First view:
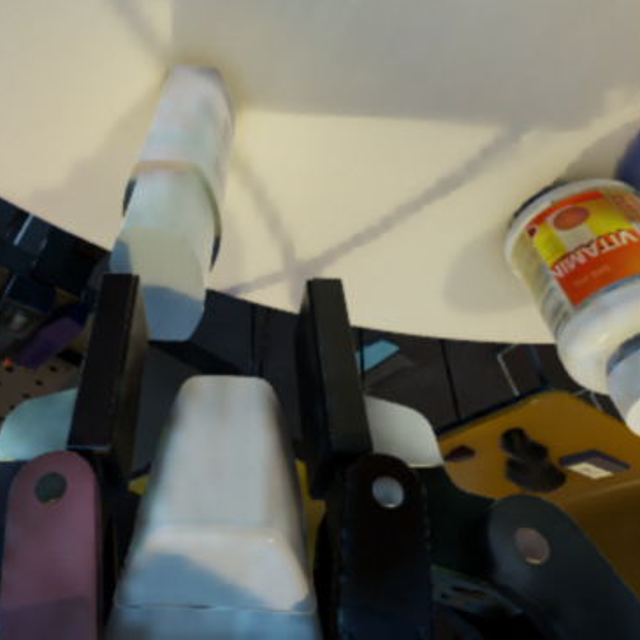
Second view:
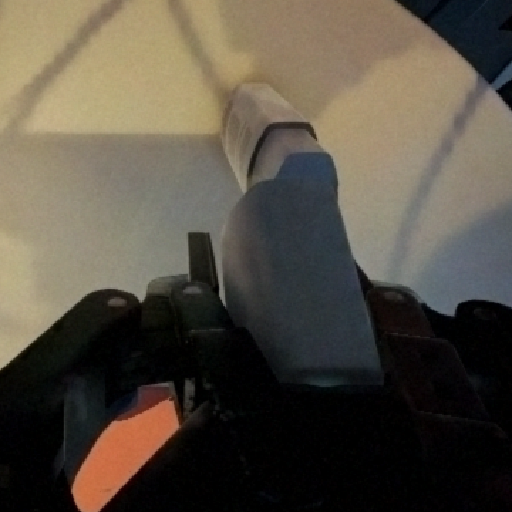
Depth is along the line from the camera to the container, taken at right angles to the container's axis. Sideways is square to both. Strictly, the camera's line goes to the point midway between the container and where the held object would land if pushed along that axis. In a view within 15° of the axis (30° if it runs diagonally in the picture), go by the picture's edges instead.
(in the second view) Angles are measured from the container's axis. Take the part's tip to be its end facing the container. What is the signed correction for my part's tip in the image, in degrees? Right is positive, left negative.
-15°

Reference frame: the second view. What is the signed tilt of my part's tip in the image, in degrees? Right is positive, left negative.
15°

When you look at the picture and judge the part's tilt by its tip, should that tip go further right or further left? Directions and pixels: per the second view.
The tip should go further left.

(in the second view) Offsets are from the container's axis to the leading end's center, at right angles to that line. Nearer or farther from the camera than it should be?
nearer

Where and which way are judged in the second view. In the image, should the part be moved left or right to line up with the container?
Right

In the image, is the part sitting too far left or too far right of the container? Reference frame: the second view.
Left

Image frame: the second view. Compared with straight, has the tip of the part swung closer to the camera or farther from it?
closer
